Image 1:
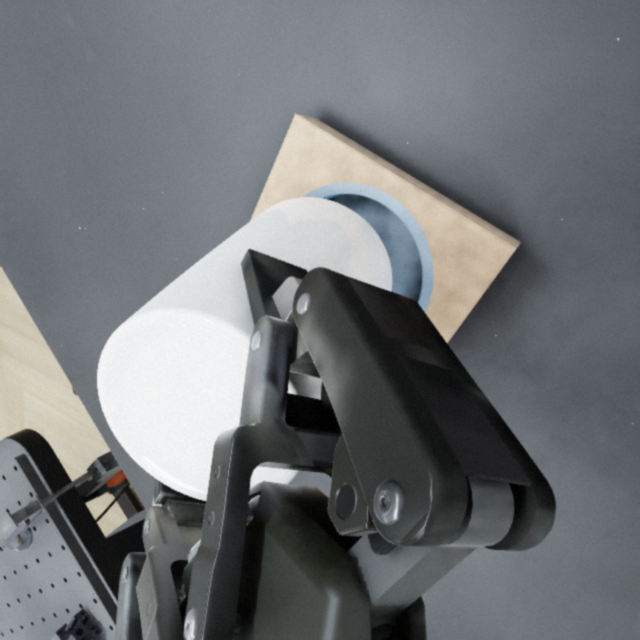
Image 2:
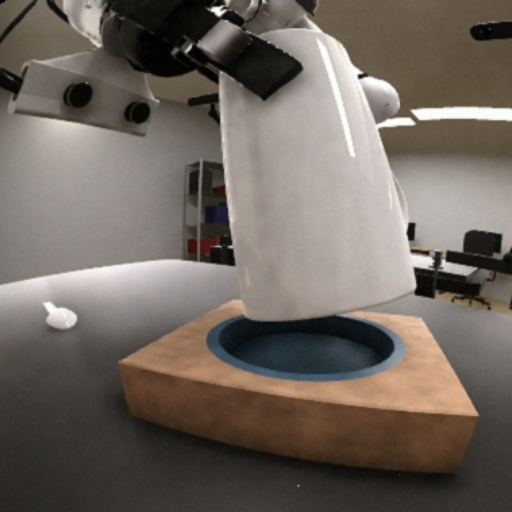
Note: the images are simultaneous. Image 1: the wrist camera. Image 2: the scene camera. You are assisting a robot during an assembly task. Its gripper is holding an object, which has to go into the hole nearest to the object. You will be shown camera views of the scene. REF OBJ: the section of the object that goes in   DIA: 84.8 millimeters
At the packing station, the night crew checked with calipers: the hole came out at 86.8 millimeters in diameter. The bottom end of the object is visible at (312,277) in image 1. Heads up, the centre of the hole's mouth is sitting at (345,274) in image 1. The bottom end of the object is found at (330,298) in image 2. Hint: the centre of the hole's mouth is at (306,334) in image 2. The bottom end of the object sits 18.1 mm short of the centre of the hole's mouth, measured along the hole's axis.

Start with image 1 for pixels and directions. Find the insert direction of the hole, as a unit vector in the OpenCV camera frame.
[0.44, -0.25, 0.86]
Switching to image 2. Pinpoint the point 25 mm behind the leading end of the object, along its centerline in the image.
(321,248)
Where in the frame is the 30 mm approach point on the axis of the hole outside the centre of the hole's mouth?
(309,274)
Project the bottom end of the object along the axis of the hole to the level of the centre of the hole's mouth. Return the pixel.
(327,333)
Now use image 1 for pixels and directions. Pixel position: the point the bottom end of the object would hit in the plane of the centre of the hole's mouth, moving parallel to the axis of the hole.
(327,272)
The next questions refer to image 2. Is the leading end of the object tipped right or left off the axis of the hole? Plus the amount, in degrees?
13.4° right
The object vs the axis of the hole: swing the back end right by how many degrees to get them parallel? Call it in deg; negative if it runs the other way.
13.4
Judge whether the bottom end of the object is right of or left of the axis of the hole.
Right
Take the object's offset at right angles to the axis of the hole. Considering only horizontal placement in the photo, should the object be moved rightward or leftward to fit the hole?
It should be moved leftward.
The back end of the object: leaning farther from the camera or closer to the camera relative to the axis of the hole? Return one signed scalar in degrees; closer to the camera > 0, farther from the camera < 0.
-3.7
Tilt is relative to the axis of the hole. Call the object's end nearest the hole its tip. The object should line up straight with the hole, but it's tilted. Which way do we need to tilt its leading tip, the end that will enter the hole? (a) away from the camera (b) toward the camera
a
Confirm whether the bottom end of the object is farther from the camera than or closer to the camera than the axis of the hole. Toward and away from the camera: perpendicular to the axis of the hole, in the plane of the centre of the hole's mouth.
Farther
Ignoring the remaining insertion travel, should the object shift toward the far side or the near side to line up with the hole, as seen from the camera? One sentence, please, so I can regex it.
It should shift toward the near side.
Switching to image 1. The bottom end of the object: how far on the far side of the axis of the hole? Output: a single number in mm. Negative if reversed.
9.8
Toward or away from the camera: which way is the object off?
Away from the camera
